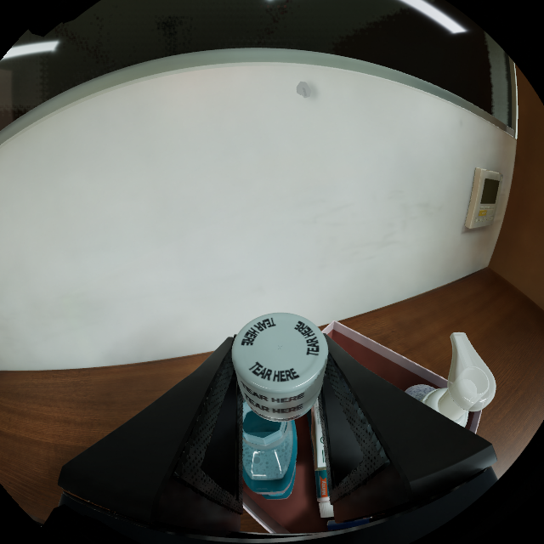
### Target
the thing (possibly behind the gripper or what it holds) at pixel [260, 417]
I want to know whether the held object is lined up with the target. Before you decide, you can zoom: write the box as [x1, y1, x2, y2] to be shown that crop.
[210, 310, 370, 470]
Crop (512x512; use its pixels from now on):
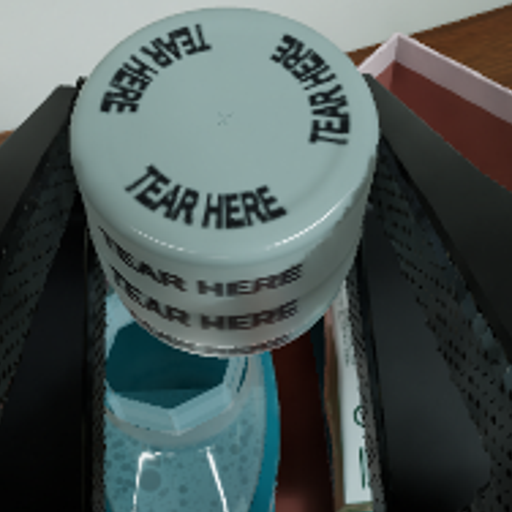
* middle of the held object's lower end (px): (227, 247)
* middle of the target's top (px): (163, 344)
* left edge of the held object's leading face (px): (108, 264)
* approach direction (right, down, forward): [0.06, 0.84, 0.54]
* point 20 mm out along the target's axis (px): (149, 292)
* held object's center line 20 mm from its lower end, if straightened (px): (221, 162)
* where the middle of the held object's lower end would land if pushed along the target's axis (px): (233, 329)
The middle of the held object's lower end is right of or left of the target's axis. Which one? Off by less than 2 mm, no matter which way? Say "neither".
right
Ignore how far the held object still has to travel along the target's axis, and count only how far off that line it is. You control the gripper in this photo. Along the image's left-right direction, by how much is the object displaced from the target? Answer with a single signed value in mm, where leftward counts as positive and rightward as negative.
-11.4 mm
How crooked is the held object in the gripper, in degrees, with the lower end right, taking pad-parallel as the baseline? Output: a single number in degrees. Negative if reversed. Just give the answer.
-0.5
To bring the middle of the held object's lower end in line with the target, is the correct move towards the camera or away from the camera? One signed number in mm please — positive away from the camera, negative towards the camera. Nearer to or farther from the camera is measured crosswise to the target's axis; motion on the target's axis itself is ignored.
-0.7
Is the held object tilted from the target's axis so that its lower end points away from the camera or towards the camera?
away
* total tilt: 6.0°
